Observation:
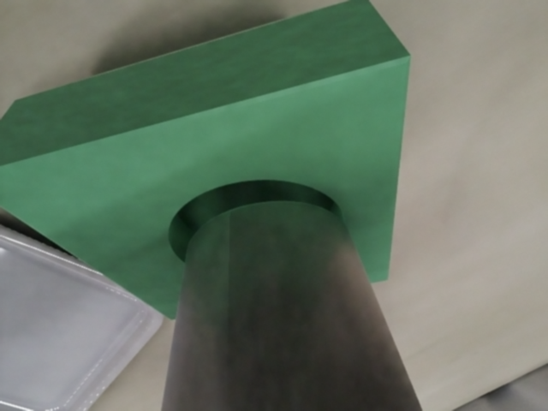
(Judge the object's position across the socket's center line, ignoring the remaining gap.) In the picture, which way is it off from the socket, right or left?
right

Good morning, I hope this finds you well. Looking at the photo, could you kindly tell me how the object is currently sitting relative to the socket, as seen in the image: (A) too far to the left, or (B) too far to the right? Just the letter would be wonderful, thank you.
B

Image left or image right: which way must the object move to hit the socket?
Image left

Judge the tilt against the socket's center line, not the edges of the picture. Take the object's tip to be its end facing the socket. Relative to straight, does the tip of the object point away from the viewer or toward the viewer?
toward
